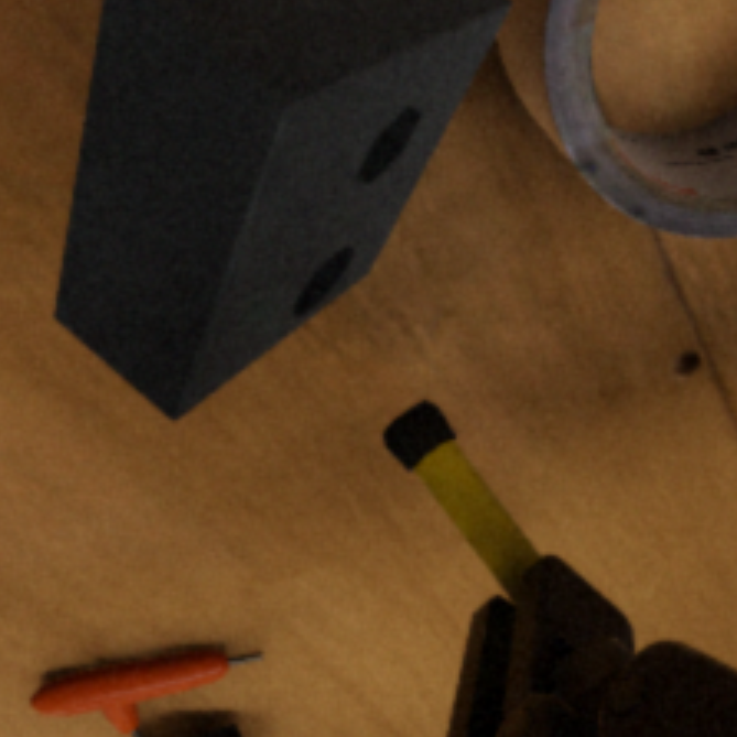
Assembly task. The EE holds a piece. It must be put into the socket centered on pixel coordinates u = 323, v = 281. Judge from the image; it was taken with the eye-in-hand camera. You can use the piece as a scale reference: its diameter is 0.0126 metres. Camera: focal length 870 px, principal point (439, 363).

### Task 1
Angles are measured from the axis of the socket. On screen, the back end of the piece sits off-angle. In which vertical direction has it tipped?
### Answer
Down
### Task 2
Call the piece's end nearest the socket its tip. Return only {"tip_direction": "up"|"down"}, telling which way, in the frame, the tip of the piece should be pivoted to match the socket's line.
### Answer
{"tip_direction": "down"}
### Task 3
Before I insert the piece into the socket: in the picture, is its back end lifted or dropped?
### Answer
Dropped
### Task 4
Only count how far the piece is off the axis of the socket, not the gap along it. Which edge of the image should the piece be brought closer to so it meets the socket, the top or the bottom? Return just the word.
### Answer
top
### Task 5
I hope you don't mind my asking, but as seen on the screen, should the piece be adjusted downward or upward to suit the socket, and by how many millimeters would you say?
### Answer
Upward, 10.2 mm
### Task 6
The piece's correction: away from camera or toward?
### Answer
Away from the camera.
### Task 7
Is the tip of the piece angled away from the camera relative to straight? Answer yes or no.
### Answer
yes
